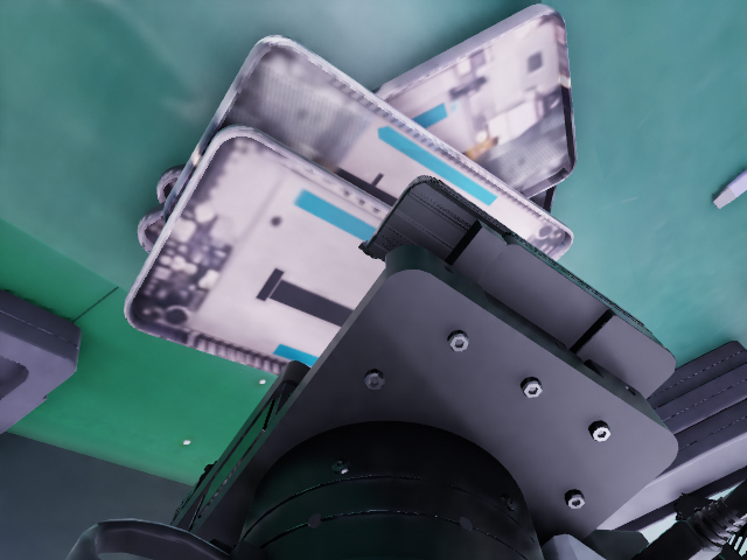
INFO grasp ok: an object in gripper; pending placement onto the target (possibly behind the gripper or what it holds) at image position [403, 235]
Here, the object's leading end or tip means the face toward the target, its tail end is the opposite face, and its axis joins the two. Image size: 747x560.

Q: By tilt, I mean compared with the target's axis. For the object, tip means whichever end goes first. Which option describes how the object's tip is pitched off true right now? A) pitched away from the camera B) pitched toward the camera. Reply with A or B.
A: A
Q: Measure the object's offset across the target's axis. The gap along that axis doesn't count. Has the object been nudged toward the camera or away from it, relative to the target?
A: Away from it
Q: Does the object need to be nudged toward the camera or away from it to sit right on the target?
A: Toward it
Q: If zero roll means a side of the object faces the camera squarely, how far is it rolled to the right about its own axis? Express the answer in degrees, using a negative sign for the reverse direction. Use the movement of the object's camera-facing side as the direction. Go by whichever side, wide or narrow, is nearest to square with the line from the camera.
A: -34
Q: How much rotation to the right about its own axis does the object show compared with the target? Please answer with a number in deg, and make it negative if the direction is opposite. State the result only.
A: 0
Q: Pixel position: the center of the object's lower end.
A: (379, 311)
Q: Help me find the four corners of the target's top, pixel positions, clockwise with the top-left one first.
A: (270, 26), (582, 238), (471, 342), (153, 231)
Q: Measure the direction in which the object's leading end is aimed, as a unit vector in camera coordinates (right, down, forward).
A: [-0.26, -0.54, 0.80]
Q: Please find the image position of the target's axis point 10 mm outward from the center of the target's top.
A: (411, 251)
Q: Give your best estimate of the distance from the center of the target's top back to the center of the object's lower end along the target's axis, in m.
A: 0.0217 m
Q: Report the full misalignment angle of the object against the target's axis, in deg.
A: 10°
